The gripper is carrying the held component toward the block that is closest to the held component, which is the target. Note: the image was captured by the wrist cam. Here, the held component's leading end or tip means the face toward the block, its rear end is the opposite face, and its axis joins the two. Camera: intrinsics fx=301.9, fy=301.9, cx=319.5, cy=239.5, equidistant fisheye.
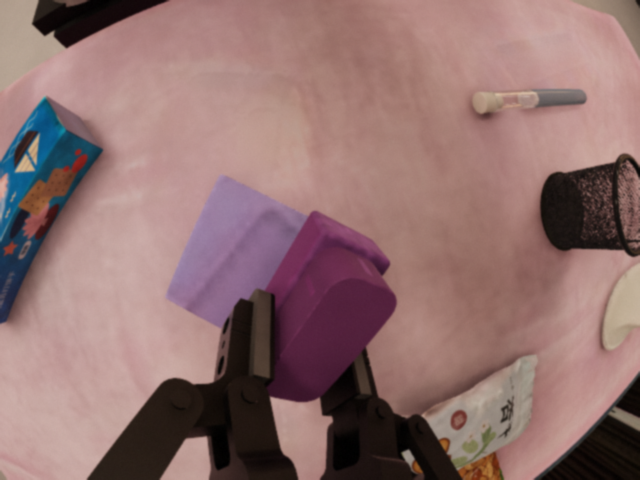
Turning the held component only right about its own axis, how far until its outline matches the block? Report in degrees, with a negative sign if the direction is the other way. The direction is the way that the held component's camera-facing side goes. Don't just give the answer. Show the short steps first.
Across its leading end, its midline runs from (273, 275) to (334, 299)
Matched to the block, that would run from (272, 276) to (334, 298)
So it's rolled about 1° right
Final answer: -1
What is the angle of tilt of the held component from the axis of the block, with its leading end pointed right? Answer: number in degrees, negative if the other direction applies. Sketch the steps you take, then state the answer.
Leading end at (305, 288)
30 mm back along its center line: (320, 337)
If it were straight, that would be at (313, 303)
The difference has a component of 8.1 px right
At about 3.04 px/mm, that's 8.1 / 3.04 = 2.7 mm
Its rear end leans asin(2.7 / 30) = 5° that way, so its leading end points left
Final answer: -5
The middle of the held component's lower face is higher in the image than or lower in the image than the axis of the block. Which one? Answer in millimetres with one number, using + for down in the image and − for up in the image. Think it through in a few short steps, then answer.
Leading end at (305, 288), block at (250, 268)
Gap along the axis ≈ 19.9 mm
Pushed straight on, it lands at (301, 281)
Its miss has a component of 13.6 px down in the image
Scale that way ≈ 2.08 px/mm
Offset = 13.6 / 2.08 = 6.5 mm
Final answer: +6.5
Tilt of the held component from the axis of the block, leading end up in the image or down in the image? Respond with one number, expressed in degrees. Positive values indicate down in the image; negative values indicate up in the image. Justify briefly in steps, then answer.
Leading end at (305, 288)
30 mm back along its center line: (320, 337)
If it were straight, that would be at (313, 303)
The difference has a component of 37.3 px down in the image
At about 2.92 px/mm, that's 37.3 / 2.92 = 12.8 mm
Its rear end leans asin(12.8 / 30) = 25° that way, so its leading end points up in the image
Final answer: -25
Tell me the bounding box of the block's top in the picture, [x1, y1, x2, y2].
[162, 172, 345, 358]
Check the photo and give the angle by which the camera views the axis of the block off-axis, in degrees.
8 deg
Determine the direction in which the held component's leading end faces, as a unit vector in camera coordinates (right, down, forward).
[-0.21, -0.43, 0.88]
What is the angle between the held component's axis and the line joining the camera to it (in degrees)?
36 deg
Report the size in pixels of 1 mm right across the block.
2.1
